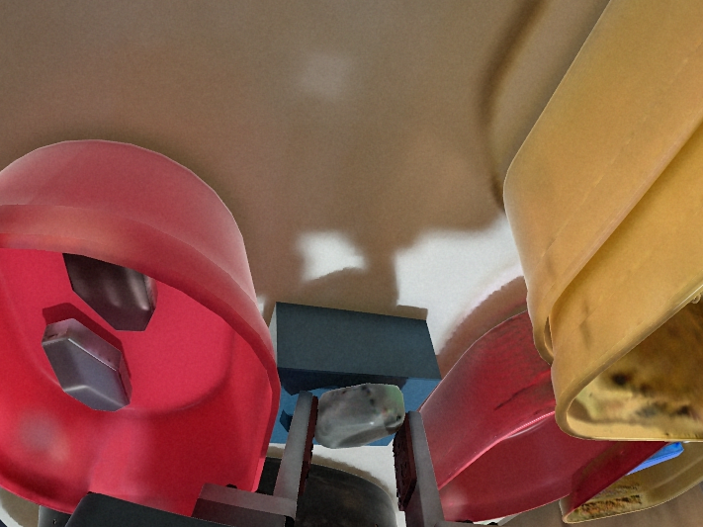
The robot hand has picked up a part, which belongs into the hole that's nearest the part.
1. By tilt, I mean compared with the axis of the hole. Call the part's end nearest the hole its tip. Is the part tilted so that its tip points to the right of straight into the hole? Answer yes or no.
yes

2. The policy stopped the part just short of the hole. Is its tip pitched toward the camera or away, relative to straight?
Its tip is pitched toward the camera.

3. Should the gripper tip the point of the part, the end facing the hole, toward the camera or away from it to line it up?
Away from it

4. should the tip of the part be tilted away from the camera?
yes

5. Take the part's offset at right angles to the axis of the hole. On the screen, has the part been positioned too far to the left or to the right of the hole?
It has been positioned too far to the right.

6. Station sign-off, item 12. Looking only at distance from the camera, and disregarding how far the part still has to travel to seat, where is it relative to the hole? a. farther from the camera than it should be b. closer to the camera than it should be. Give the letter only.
b
